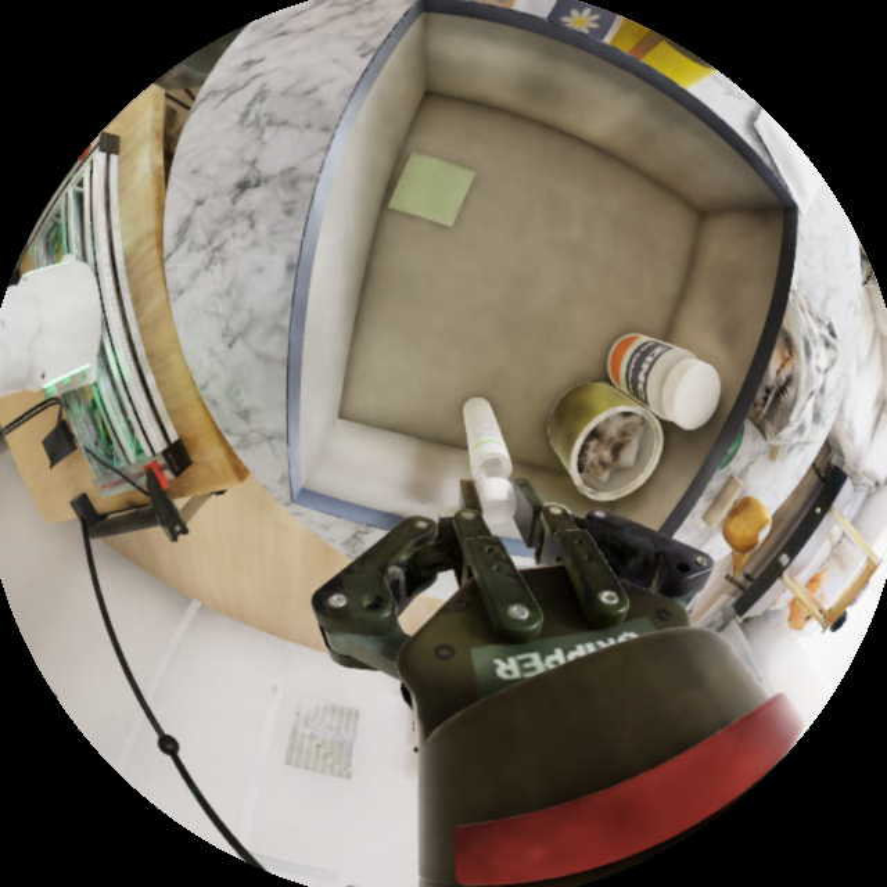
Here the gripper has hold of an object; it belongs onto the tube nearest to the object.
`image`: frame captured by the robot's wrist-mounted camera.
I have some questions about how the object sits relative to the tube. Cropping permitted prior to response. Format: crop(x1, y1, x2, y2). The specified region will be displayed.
crop(420, 390, 560, 530)
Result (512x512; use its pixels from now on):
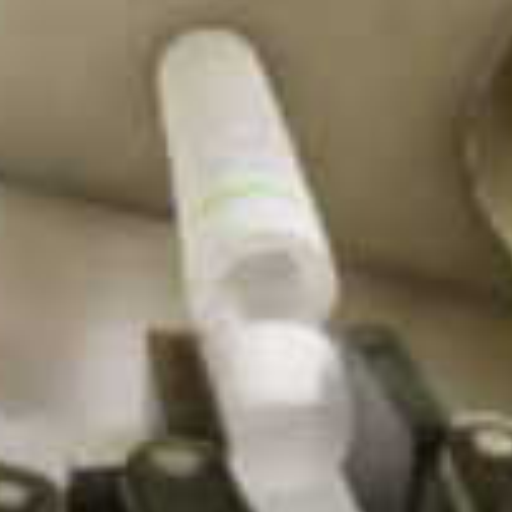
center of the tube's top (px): (263, 293)
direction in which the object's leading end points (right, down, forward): [-0.01, -0.65, 0.76]
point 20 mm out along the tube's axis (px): (282, 366)
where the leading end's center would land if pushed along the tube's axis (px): (249, 320)
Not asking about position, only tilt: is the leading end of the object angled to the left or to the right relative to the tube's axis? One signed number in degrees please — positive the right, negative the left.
+3
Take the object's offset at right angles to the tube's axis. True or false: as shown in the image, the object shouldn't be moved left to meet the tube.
True
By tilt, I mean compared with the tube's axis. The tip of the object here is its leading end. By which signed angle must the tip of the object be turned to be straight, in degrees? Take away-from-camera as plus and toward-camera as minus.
+13°
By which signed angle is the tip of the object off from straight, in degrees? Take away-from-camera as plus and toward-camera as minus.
-13°
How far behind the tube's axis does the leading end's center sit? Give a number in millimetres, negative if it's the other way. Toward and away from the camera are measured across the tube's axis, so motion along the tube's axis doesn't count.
+4.5
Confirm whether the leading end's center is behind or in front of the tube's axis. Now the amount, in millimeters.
4.5 mm behind
